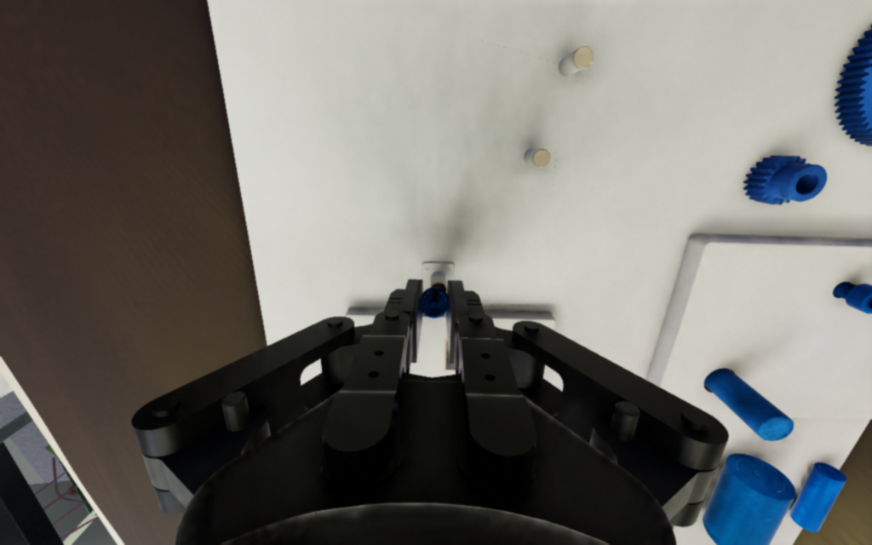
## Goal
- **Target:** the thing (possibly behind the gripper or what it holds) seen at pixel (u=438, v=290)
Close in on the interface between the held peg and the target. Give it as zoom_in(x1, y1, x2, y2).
zoom_in(390, 250, 490, 350)
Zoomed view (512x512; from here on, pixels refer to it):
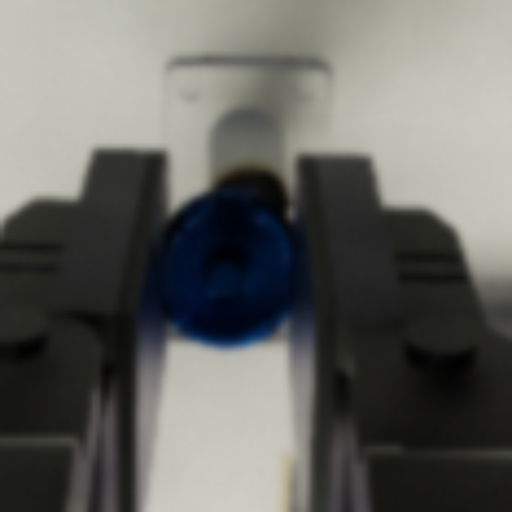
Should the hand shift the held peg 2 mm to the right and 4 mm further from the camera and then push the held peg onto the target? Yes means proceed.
No. That move goes the wrong way. Tilt the held peg's rear end 21° further from the camera, pivoting on its leading end. Shift the held peg 2 mm to the right and 4 mm nearer to the camera. Then slide it straight on.
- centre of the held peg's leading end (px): (230, 259)
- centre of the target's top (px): (249, 204)
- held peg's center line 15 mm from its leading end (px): (228, 272)
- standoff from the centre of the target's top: 3 mm
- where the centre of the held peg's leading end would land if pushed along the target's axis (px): (230, 244)
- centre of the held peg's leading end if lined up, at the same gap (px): (249, 217)
